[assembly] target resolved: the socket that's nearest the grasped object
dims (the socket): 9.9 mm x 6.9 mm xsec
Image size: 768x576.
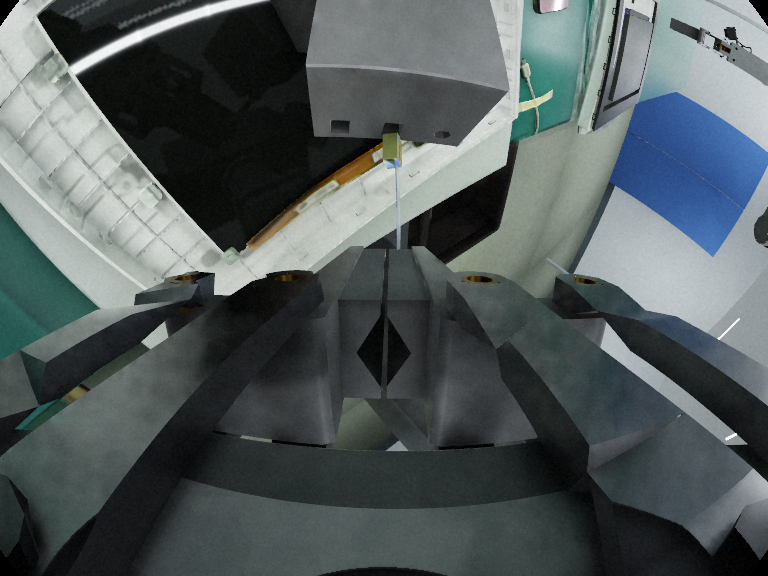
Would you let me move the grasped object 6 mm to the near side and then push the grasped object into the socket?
Not yet. Swing the grasped object's tail end 5° to the far side, pivoting on its leading end. Twist it 22° clockwise, as seen from its tail end. Then make that move, and push it straight in.

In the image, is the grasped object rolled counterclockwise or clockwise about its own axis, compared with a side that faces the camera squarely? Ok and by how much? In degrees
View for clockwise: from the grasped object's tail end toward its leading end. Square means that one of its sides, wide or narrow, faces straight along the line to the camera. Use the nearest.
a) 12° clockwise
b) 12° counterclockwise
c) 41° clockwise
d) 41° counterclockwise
b

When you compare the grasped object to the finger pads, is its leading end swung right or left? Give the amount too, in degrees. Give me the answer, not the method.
0°

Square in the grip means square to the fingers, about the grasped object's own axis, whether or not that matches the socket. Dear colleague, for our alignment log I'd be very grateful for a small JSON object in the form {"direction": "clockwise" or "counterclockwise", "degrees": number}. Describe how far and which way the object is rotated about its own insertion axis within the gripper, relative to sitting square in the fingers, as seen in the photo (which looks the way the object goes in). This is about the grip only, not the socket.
{"direction": "counterclockwise", "degrees": 13}

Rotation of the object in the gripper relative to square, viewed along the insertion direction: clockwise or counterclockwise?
Counterclockwise

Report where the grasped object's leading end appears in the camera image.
(392, 137)

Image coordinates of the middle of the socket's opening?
(392, 129)

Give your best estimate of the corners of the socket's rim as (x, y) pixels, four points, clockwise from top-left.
(384, 122), (404, 124), (398, 136), (380, 134)

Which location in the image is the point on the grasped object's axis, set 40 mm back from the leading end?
(392, 239)

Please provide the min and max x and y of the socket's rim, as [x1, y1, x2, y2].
[380, 122, 404, 136]

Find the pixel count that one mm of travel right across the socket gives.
2.8

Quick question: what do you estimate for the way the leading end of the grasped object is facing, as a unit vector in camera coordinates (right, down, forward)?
[0.01, -1.00, 0.08]

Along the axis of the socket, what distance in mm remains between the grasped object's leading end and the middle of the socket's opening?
1 mm

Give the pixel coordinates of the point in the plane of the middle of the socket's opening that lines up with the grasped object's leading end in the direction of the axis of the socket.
(392, 136)

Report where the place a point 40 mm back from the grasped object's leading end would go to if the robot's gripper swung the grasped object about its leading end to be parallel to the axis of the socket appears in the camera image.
(392, 241)
